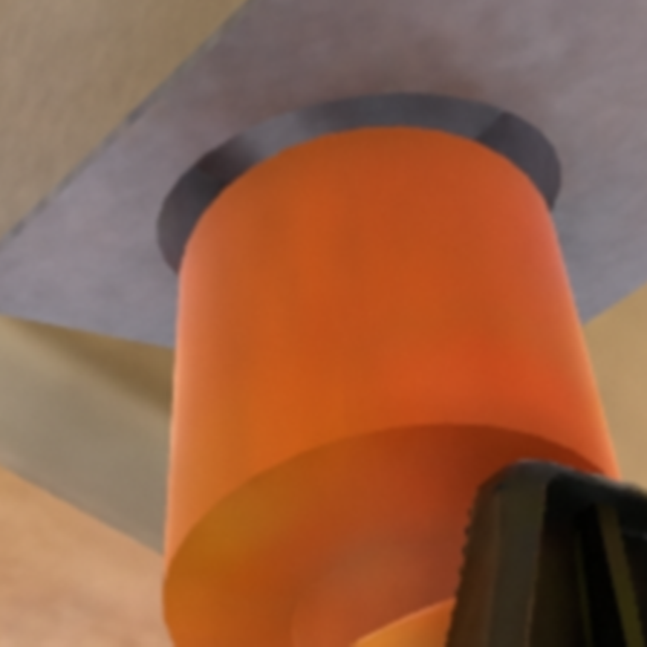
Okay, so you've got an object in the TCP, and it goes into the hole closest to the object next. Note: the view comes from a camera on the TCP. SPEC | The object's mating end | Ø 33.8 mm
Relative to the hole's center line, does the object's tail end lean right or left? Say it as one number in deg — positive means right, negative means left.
0

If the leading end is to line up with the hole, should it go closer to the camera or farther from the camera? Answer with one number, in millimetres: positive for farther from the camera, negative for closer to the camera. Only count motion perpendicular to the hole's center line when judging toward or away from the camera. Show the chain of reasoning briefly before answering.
Leading end at [370, 272], hole at [363, 213]
Gap along the axis ≈ 7.2 mm
Pushed straight in, it lands at [357, 202]
Its miss has a component of 12.2 px closer to the camera
Scale that way ≈ 5.68 px/mm
Offset = 12.2 / 5.68 = 2.1 mm
=> 2.1

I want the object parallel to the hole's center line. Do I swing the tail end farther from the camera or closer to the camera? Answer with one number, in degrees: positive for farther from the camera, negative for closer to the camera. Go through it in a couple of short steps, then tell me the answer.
If it were straight, the object would be seen about 62° from end-on
It's seen about 46° from end-on
Its tail end leans 62 - 46 = 16° closer to the camera, so its leading end points farther from the camera
=> 16

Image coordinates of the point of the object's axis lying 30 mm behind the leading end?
[423, 582]

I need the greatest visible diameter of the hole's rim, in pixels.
410 px

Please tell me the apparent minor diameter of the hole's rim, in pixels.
210 px

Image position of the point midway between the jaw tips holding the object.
[377, 642]

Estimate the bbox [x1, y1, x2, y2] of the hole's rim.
[157, 94, 560, 313]

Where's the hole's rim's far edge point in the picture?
[380, 307]

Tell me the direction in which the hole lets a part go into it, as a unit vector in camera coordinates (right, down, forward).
[-0.18, -0.74, 0.64]

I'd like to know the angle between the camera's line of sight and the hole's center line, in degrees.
59 degrees

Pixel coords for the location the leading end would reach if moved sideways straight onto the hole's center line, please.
[376, 283]

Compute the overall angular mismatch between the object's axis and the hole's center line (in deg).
16 degrees
